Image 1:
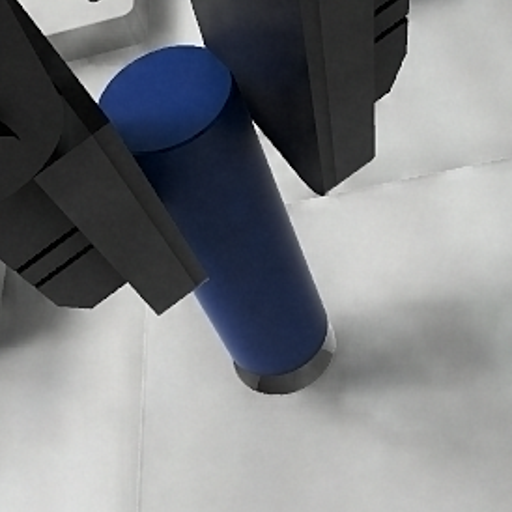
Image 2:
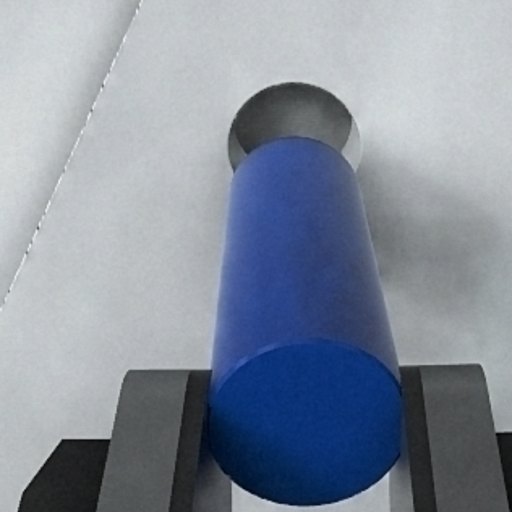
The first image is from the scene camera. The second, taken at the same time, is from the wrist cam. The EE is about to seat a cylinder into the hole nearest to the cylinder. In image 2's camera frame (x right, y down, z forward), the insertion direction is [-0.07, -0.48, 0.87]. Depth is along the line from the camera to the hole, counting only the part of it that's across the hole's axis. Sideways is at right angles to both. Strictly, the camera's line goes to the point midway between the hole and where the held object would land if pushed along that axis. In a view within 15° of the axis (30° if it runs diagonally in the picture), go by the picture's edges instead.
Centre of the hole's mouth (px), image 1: (283, 348)
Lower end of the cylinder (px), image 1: (277, 331)
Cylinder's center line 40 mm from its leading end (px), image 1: (190, 153)
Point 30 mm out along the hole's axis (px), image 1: (228, 236)
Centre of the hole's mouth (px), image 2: (294, 148)
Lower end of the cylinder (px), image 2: (294, 198)
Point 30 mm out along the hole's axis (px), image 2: (301, 240)
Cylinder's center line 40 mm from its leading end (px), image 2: (304, 368)
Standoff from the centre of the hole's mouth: 0.9 cm
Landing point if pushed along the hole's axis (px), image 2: (293, 172)
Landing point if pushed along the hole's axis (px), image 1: (292, 362)

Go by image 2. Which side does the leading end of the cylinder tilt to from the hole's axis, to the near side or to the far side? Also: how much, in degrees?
Near side, 0.6 deg

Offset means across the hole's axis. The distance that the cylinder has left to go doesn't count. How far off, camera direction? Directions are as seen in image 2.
3 mm too far from the camera.

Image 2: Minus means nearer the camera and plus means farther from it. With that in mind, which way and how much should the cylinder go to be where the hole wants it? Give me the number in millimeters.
-3 mm
